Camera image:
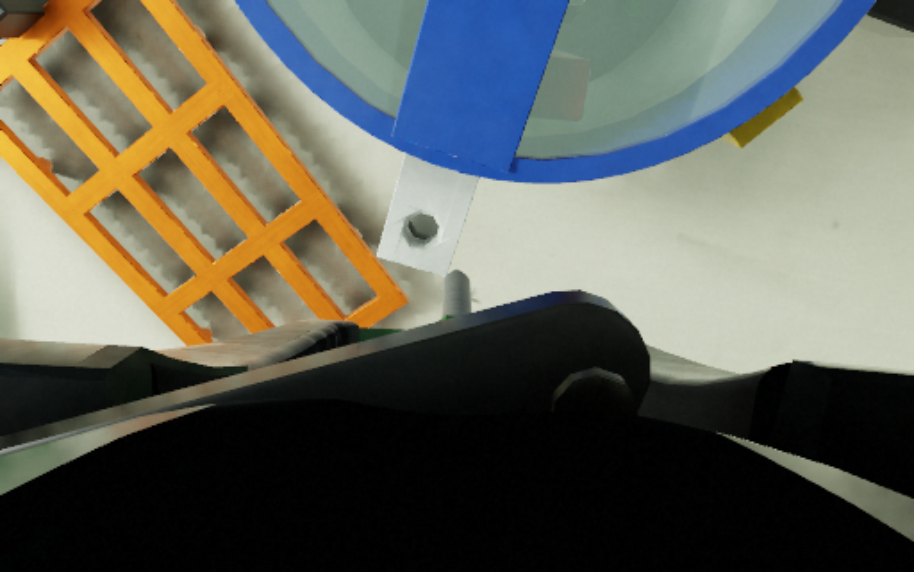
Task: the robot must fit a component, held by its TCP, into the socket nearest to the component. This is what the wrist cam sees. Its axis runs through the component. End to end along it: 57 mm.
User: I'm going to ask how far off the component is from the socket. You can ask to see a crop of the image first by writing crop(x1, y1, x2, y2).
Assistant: crop(380, 170, 560, 350)
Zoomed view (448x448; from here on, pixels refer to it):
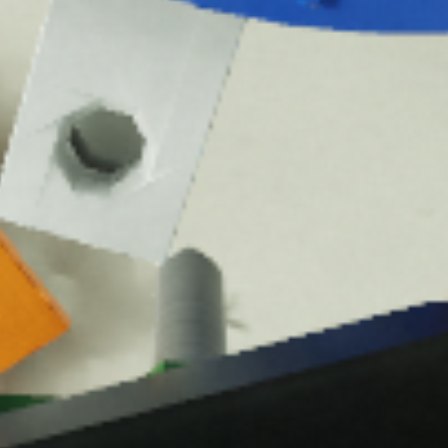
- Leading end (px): (189,256)
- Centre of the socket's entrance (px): (106,150)
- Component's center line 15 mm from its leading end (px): (189,341)
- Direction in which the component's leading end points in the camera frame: [0.00, -0.48, 0.88]
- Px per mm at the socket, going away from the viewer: 9.9
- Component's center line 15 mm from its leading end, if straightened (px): (189,327)
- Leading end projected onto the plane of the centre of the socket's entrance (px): (189,205)

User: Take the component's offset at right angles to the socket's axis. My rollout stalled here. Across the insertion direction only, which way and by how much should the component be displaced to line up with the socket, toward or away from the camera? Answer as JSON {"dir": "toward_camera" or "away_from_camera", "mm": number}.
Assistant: {"dir": "toward_camera", "mm": 5}

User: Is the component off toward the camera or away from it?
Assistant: away

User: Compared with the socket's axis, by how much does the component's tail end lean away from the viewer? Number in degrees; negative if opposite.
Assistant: 5

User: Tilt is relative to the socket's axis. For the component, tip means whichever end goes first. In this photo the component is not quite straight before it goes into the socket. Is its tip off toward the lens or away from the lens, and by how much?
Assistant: Toward the lens, 5°
